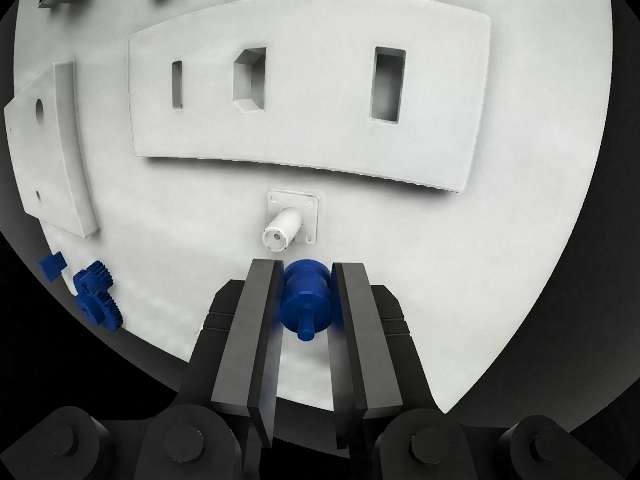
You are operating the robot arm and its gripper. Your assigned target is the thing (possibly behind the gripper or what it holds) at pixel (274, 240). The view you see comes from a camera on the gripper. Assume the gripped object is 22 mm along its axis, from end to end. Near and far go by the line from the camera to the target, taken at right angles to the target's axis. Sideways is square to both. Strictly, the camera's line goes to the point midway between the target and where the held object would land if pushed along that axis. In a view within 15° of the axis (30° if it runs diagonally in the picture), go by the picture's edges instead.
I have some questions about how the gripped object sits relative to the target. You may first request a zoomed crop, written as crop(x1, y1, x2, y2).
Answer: crop(230, 180, 420, 370)
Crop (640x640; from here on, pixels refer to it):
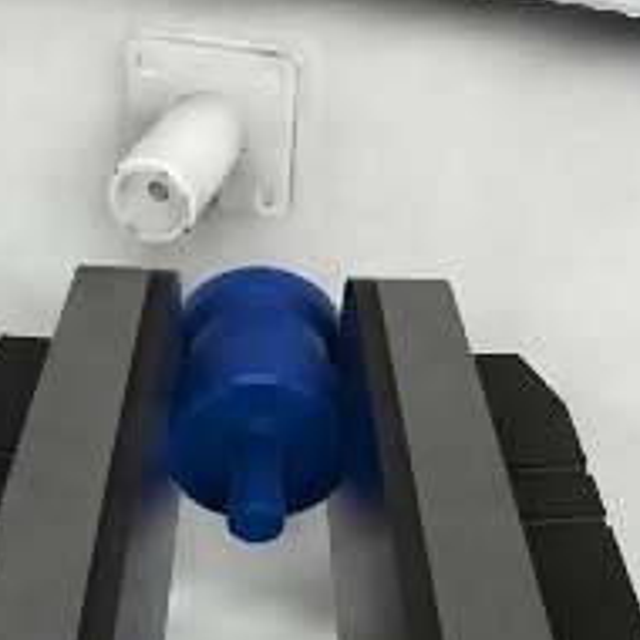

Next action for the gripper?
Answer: Tilt the gripped object's tail end 11° left and 13° to the far side, pivoting on its leading end. Shift the gripped object 13.8 mm left and 1.5 mm to the near side. Then push it straight on.
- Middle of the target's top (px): [149, 203]
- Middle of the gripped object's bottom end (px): [258, 340]
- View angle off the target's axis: 38°
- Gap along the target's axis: 6.1 mm
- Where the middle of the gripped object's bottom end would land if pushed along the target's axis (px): [278, 298]
